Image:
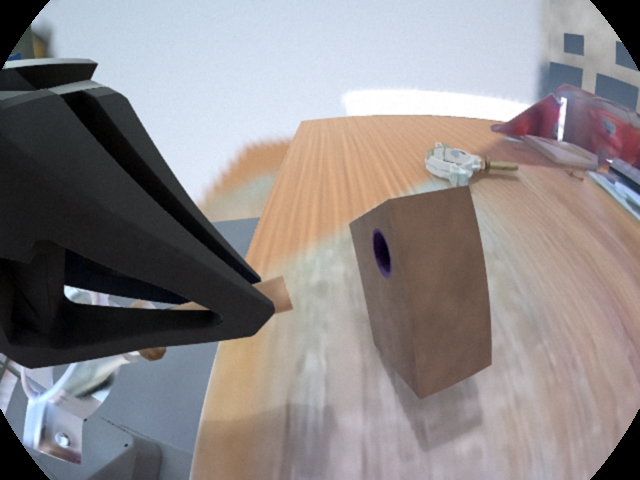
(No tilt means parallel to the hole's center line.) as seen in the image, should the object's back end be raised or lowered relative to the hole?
it should be raised.
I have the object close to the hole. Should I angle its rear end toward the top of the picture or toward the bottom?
Top
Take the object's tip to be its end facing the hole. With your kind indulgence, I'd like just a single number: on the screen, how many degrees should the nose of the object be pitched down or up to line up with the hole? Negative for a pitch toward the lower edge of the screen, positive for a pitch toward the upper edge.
-5°
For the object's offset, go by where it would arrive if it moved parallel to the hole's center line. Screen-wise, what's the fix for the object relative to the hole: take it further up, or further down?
Take it further up on the screen.
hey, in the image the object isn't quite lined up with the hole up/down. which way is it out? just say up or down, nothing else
down
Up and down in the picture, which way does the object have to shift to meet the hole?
Up
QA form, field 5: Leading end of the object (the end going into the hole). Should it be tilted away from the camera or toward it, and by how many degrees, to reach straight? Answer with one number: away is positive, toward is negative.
-4°
